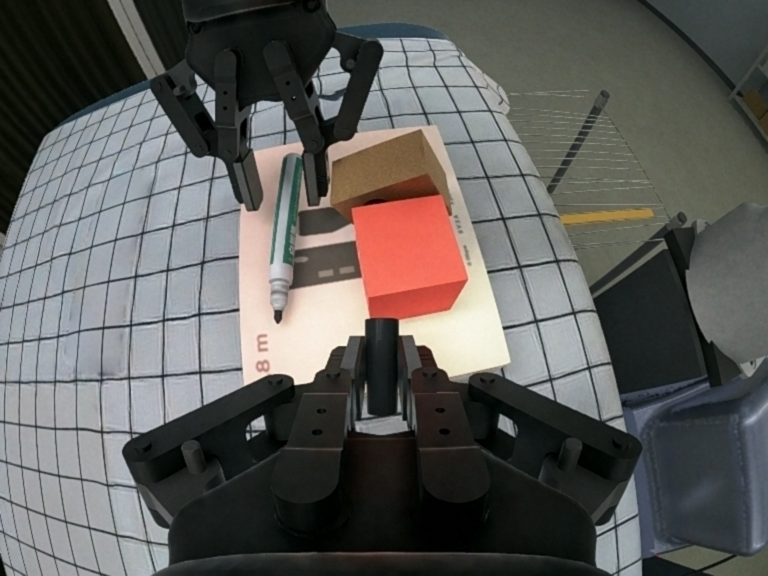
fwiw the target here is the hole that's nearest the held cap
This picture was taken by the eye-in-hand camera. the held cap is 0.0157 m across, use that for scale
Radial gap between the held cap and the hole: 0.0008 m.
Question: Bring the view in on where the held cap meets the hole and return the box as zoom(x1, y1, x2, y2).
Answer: zoom(300, 60, 680, 440)
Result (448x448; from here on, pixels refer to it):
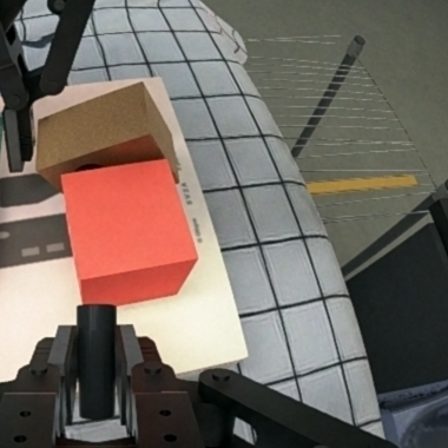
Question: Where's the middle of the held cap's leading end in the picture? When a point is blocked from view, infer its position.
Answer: [96, 306]
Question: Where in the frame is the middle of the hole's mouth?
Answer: [91, 174]
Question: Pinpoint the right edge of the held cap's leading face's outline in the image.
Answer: [116, 306]
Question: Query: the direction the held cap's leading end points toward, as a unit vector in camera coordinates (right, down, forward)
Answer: [-0.01, -0.98, 0.21]
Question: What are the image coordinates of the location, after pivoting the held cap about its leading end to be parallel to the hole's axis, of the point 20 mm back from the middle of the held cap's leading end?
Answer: [98, 356]
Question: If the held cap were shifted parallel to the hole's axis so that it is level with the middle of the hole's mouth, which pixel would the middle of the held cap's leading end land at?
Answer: [91, 162]
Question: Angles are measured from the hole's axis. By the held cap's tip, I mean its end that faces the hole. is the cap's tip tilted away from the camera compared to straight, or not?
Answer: no
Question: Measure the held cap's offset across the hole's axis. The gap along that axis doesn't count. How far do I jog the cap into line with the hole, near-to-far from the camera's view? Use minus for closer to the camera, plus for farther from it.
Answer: +9.7 mm
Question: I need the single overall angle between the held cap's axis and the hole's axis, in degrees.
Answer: 9.0
